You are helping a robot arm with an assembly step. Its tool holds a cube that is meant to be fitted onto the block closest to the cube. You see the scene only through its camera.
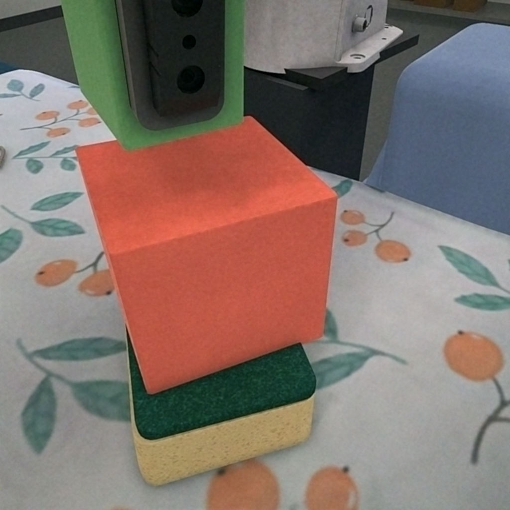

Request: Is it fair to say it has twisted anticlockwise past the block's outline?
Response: Yes
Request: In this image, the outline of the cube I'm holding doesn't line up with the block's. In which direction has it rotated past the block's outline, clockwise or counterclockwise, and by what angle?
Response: Counterclockwise, 3°.
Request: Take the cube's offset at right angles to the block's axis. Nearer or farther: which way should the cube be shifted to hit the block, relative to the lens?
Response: Farther
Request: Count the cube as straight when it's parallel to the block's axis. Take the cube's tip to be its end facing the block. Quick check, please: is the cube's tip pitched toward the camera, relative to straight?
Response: No
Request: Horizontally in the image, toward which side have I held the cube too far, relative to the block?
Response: The left.
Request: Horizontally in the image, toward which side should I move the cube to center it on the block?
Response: The right.
